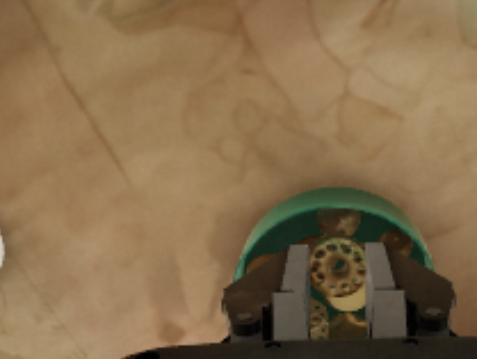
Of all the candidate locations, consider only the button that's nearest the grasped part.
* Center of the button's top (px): (338, 220)
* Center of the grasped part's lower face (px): (336, 260)
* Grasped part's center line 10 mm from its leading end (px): (336, 268)
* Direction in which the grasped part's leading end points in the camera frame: [0.04, -0.26, 0.96]
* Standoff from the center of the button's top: 3.39 cm
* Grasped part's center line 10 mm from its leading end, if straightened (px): (337, 275)
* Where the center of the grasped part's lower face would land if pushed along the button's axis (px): (333, 219)

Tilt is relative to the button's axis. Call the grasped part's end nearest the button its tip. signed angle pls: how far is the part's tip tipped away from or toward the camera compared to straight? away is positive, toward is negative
+15°

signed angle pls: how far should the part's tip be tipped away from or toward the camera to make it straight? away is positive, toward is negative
-15°

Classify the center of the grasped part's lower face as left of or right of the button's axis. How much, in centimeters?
0.20 cm left
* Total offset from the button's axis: 0.21 cm
